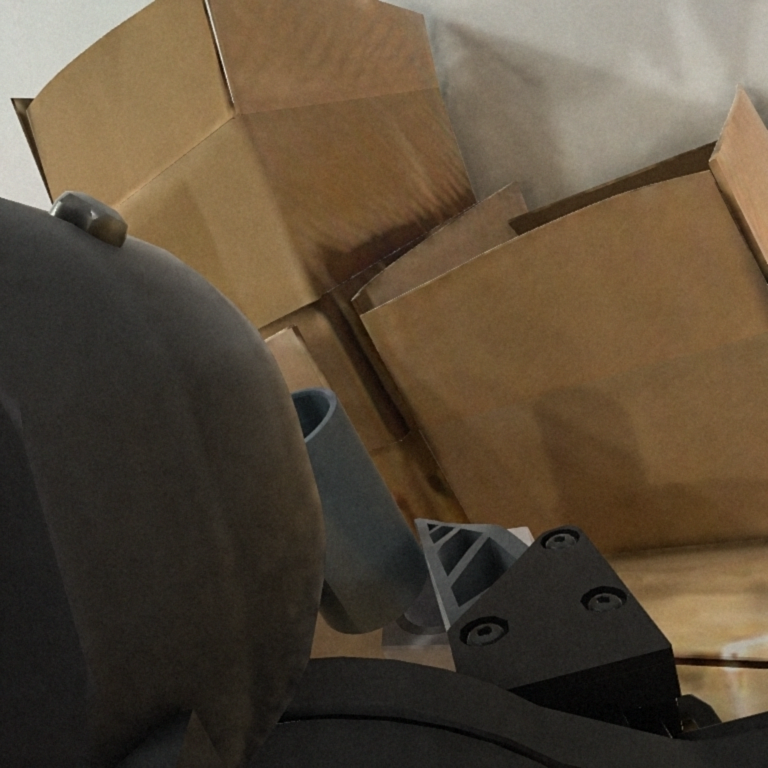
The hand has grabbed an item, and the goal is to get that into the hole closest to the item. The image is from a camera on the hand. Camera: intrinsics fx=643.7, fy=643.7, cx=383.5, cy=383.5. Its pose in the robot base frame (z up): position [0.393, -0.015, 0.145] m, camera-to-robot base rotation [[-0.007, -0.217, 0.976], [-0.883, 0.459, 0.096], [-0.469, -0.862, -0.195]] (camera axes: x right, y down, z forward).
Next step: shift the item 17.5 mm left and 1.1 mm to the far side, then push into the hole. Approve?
No. That move goes the wrong way. Swing the item's top 14 degrees to the far side, pivoting on its bottom. Move the item 17.5 mm right and 1.1 mm to the far side. Then guide it straight in.
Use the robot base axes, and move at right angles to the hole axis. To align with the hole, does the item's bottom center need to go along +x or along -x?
+x
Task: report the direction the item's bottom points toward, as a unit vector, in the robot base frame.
[0.23, 0.05, -0.97]
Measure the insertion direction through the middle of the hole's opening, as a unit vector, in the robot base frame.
[0.00, 0.00, -1.00]
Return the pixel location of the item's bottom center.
x=373, y=584
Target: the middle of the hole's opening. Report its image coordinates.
x=457, y=583
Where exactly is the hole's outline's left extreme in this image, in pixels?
x=404, y=615
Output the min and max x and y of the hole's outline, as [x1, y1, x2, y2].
[403, 544, 513, 626]
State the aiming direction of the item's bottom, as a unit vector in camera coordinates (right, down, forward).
[0.41, 0.81, 0.42]
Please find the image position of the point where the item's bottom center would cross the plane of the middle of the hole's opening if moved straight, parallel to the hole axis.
x=396, y=623
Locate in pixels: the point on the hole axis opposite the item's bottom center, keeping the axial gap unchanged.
x=435, y=544
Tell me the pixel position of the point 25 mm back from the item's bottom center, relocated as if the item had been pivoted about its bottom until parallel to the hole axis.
x=322, y=497
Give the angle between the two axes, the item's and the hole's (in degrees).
14 degrees
